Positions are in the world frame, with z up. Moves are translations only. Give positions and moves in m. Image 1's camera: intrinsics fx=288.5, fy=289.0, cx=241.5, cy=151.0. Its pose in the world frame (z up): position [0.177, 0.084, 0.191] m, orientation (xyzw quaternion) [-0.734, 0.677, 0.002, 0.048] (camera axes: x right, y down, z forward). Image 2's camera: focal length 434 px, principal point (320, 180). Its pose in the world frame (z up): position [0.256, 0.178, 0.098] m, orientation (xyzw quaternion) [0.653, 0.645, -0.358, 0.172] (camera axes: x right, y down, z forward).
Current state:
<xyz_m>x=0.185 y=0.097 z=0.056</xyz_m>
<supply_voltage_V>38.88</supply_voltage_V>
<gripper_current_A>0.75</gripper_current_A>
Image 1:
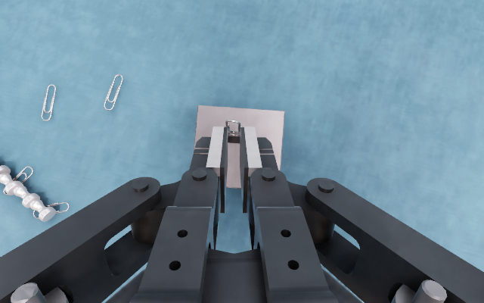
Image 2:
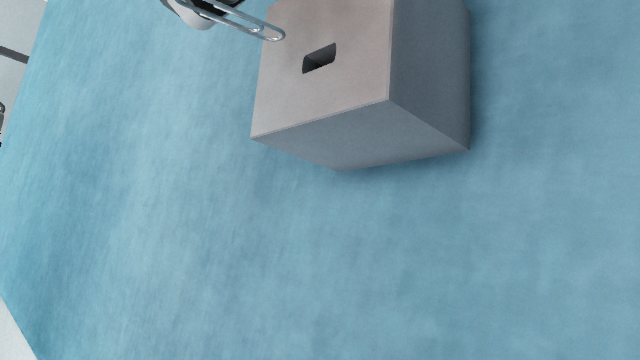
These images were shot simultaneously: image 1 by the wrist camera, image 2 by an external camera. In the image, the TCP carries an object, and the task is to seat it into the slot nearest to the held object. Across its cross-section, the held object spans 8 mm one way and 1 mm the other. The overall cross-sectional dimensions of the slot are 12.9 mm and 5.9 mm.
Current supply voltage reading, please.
38.88 V

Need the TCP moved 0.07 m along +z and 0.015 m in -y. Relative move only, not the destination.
x=0.000 y=-0.015 z=0.070
